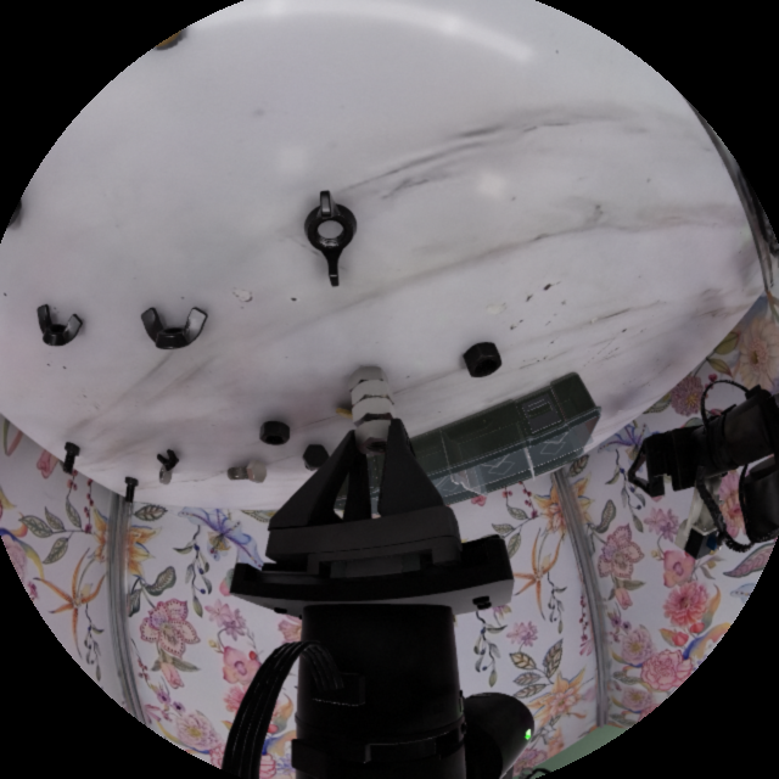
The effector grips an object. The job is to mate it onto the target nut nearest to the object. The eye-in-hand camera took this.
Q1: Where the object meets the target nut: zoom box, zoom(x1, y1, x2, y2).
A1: zoom(320, 360, 450, 490)
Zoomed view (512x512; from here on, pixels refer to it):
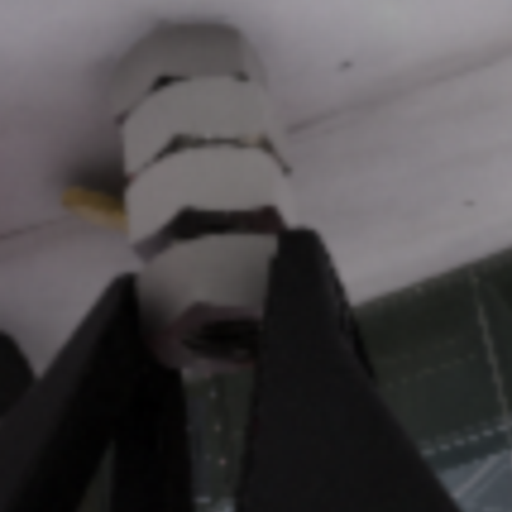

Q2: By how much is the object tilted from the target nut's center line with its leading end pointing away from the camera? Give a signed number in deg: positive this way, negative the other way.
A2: 1

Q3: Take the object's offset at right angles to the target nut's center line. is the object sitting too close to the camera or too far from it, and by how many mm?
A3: too close to the camera, 2.9 mm

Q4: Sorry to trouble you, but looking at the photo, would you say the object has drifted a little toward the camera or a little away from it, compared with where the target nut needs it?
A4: toward

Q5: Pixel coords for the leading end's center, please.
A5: (220, 269)

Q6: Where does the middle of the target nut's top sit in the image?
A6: (218, 250)

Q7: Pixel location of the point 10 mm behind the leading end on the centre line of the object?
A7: (229, 330)

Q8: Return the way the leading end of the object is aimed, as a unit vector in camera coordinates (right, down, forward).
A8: [-0.14, -0.82, 0.56]

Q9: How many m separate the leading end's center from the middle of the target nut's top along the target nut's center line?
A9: 0.0045 m

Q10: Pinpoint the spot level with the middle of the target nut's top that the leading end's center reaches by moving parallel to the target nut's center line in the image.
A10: (216, 242)
